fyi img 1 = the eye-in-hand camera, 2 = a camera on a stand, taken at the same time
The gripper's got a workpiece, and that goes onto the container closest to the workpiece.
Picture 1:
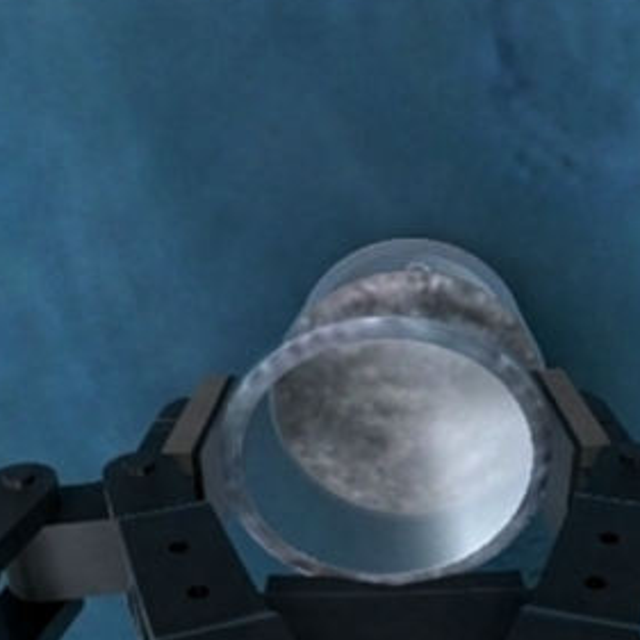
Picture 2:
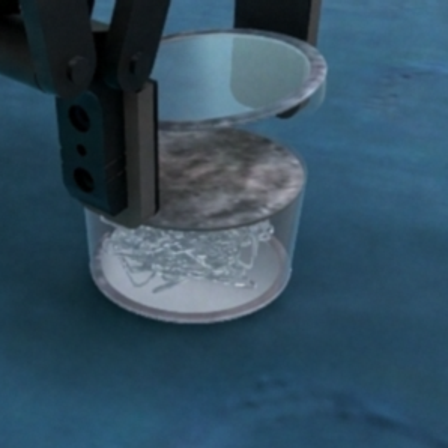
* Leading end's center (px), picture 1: (385, 452)
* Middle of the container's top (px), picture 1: (408, 402)
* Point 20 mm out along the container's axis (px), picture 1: (406, 450)
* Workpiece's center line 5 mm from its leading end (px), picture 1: (385, 468)
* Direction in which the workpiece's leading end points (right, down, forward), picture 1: [0.04, -0.34, 0.94]
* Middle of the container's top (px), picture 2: (192, 171)
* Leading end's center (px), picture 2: (201, 95)
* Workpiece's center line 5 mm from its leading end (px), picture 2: (200, 77)
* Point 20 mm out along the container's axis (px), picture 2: (195, 99)
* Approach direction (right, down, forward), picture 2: [0.04, 0.81, 0.59]
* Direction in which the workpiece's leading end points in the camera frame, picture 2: [0.14, 0.80, 0.58]
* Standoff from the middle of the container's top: 19.4 mm
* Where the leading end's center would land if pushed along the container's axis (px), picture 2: (198, 164)
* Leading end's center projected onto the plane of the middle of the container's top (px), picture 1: (390, 406)
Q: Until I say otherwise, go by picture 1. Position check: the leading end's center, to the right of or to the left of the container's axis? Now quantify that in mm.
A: 3.8 mm left
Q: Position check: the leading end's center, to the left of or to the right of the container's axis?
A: Left
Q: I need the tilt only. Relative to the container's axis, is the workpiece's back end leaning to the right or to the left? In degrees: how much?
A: 3.8° right
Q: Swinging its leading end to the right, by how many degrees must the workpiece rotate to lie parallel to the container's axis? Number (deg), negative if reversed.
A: 3.8
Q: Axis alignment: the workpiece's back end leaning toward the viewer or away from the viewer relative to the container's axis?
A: Away
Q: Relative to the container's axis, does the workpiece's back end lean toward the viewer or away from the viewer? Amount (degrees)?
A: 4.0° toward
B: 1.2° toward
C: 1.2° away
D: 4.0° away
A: D
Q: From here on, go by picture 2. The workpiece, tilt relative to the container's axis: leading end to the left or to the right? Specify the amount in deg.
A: 5.5° right
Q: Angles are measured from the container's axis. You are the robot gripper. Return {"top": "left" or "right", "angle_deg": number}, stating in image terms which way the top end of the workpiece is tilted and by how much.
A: {"top": "left", "angle_deg": 5.5}
